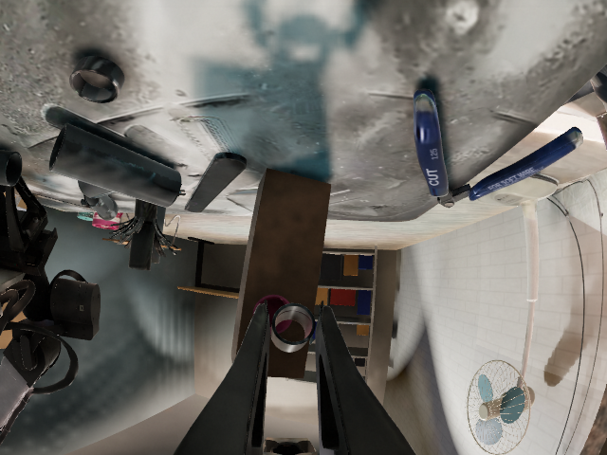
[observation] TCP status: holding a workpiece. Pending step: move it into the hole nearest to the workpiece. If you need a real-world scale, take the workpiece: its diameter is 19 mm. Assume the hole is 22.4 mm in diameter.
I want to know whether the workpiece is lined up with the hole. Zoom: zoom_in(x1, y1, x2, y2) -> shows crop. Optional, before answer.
zoom_in(210, 250, 330, 370)
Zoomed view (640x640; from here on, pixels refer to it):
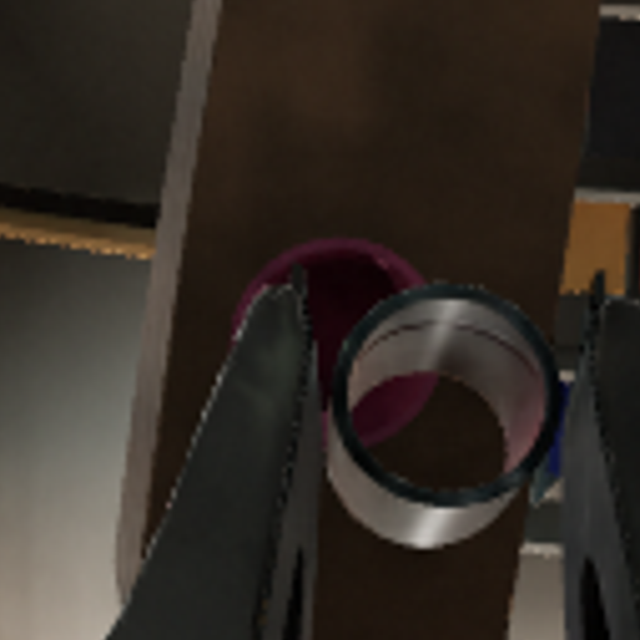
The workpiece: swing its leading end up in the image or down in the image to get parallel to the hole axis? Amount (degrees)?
26° up
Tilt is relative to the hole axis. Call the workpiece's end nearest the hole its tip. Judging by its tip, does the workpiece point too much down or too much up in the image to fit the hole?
down
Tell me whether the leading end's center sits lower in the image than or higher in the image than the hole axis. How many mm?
6.2 mm lower
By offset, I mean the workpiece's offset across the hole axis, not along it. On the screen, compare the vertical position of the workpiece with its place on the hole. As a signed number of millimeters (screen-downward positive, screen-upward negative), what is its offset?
+6.2 mm
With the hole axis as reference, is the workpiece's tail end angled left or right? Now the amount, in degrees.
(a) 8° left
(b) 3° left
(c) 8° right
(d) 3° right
a
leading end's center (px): (423, 452)
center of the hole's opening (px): (338, 346)
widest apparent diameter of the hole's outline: 194 px
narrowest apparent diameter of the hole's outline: 188 px
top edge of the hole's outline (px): (337, 249)
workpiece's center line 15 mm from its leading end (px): (437, 418)
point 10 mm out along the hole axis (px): (356, 362)
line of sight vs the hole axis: 15°
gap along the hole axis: 25.9 mm
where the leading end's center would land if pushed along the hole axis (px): (366, 397)
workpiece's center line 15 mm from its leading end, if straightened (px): (466, 493)
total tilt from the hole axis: 28°
